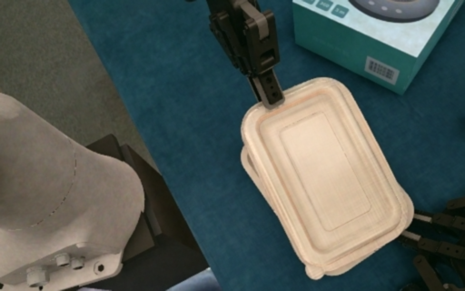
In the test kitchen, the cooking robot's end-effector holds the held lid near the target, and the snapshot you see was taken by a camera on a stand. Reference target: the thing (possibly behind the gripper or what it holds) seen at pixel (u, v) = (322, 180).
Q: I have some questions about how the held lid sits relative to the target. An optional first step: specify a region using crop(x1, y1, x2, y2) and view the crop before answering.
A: crop(175, 1, 465, 291)
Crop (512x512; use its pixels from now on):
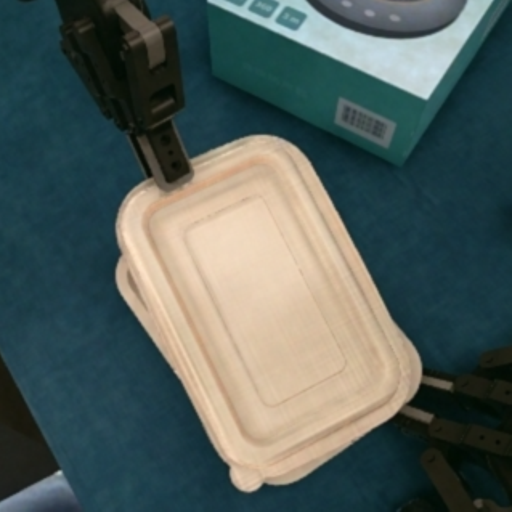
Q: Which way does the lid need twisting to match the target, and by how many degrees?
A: Counterclockwise, 8°
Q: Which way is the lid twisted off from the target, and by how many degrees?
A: Clockwise, 8°
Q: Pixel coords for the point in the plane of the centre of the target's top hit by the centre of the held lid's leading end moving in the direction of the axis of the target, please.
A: (261, 317)
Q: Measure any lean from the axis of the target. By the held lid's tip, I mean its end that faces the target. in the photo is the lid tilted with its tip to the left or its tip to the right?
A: left
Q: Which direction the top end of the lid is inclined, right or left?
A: It is inclined to the right.
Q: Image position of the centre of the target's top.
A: (259, 317)
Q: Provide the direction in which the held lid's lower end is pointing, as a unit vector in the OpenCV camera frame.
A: [-0.10, 0.19, 0.98]
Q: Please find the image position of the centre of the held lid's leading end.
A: (262, 299)
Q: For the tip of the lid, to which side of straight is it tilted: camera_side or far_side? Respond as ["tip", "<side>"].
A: ["tip", "far_side"]
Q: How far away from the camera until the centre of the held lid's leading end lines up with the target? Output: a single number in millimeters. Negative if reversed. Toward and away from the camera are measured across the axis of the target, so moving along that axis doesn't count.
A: 0
